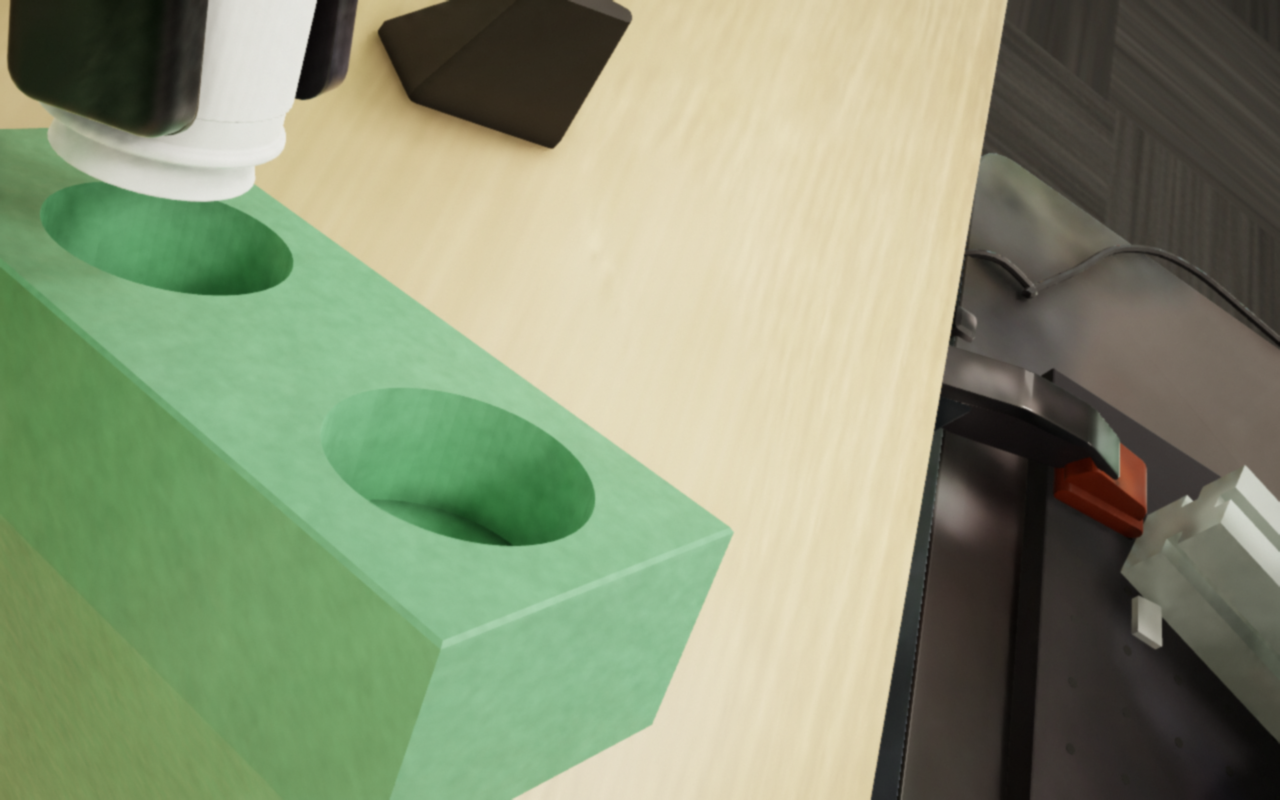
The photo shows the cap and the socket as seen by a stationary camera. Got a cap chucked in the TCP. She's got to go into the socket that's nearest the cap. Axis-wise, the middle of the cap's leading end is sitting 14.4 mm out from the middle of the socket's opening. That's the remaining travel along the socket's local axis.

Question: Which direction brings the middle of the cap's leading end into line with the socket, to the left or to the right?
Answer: right
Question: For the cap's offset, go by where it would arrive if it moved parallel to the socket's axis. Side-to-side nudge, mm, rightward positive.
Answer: 4.1 mm
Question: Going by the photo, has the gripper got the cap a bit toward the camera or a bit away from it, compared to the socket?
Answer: A bit toward the camera, 9.3 mm.
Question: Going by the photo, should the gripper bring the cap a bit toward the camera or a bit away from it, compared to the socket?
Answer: A bit away from the camera, 9.3 mm.
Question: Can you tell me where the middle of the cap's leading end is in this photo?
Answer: (153, 156)
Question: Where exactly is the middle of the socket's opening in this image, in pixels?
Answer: (170, 235)
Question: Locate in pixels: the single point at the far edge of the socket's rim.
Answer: (179, 189)
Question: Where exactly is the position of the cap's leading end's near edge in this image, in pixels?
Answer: (144, 195)
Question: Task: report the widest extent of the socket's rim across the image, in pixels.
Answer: 258
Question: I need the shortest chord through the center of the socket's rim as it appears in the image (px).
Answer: 101
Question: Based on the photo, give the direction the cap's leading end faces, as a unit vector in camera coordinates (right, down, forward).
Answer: [-0.32, 0.85, 0.42]
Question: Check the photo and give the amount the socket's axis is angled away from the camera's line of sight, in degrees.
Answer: 66
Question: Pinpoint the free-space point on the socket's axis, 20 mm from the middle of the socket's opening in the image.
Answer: (199, 100)
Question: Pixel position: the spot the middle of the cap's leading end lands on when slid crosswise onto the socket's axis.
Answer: (191, 139)
